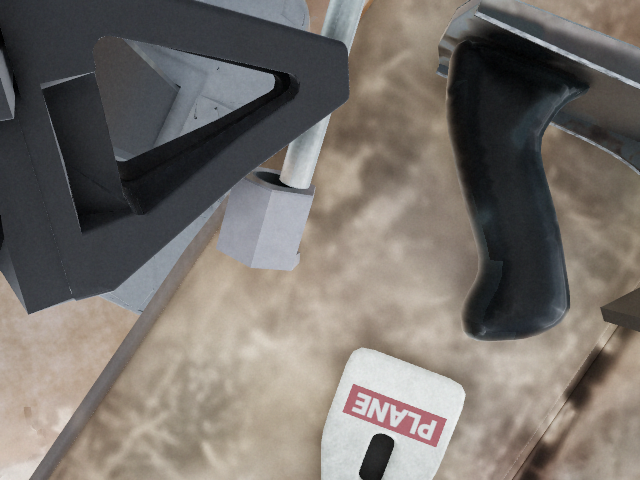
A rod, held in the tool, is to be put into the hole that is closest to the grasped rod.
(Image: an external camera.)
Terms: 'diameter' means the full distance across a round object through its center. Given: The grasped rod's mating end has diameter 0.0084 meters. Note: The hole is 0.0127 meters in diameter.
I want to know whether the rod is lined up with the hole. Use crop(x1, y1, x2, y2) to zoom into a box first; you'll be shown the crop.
crop(200, 90, 350, 240)
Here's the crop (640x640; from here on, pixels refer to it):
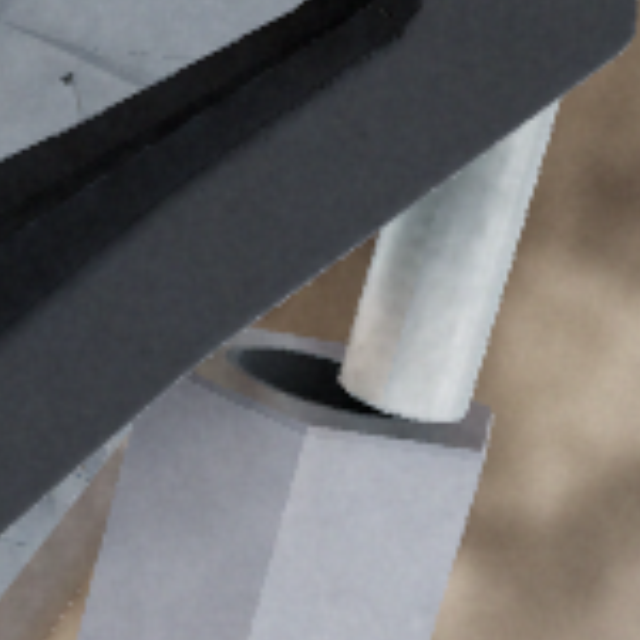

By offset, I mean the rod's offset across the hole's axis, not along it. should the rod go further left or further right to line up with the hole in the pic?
further left

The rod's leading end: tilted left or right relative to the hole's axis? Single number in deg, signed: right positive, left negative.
-0.3

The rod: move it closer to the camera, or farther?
Farther

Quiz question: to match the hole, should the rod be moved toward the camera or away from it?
Away from it
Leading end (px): (398, 407)
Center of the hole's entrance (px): (329, 382)
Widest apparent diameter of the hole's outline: 192 px
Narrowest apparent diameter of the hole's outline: 45 px
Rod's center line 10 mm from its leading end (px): (442, 257)
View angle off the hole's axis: 76.6°
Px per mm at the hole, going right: 15.2
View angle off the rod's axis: 75.7°
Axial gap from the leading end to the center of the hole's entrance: 1.4 mm
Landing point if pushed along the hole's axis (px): (392, 427)
